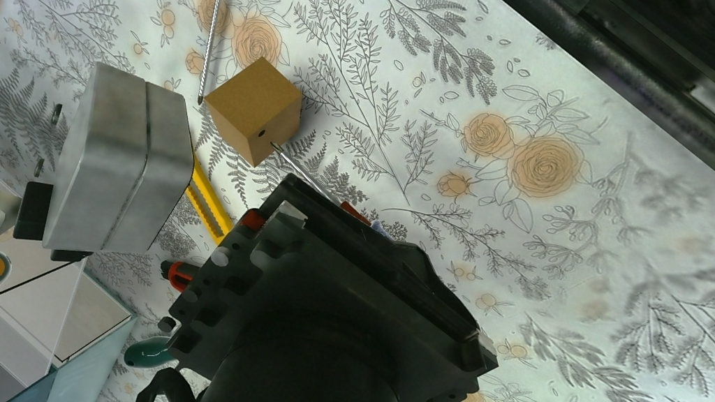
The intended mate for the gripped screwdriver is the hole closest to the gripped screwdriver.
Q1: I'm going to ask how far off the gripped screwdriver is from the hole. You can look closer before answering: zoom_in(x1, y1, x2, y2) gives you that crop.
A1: zoom_in(220, 110, 320, 210)
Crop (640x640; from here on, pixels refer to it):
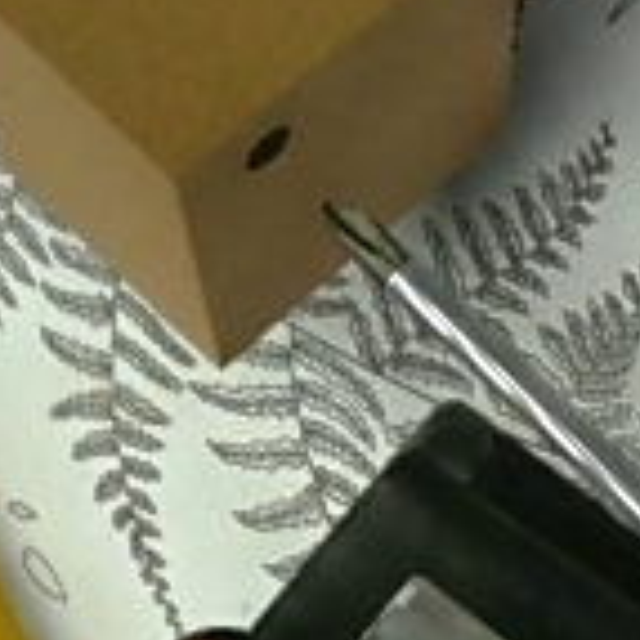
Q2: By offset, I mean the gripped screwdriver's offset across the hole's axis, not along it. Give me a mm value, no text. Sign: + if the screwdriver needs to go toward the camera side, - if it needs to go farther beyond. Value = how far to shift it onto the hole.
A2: 2.5
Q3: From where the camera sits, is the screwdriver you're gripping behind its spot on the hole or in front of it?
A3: Behind
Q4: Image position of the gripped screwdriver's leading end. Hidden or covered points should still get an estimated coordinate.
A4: (324, 203)
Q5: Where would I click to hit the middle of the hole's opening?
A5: (268, 148)
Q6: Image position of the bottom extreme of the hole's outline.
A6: (247, 169)
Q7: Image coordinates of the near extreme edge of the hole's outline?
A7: (259, 140)
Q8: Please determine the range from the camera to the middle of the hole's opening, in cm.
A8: 20.2 cm
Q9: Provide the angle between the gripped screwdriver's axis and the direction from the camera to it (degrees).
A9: 75
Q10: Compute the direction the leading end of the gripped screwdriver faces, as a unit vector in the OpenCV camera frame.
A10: [-0.73, -0.68, -0.06]
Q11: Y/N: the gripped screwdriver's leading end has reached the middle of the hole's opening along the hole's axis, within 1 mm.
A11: no
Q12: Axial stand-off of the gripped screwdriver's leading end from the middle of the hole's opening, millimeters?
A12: 6.6 mm
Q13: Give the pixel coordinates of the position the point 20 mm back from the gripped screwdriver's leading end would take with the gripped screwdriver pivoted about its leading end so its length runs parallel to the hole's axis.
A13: (475, 345)
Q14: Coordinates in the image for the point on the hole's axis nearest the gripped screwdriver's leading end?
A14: (319, 196)
